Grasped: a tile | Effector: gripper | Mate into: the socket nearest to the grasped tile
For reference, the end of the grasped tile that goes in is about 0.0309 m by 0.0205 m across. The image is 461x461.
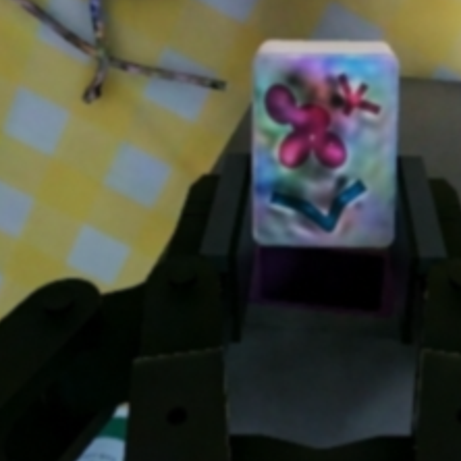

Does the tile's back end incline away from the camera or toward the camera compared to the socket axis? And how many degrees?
10 degrees away
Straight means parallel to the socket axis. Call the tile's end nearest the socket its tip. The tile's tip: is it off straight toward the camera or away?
Toward, by 10°.
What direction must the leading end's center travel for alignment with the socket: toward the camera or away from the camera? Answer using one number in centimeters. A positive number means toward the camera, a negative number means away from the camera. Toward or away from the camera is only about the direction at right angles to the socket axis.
-0.02
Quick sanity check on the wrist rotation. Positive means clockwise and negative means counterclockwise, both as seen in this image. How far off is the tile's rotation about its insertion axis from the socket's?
-7°
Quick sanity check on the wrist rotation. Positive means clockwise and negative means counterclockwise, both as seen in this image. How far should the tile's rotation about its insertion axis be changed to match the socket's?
7°
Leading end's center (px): (323, 229)
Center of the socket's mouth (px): (318, 275)
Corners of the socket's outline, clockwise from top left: (262, 243), (386, 256), (382, 312), (242, 297)
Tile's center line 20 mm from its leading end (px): (325, 146)
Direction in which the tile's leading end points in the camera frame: [-0.04, 0.97, 0.24]
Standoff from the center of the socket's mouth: 1.31 cm
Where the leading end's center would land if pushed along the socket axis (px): (320, 276)
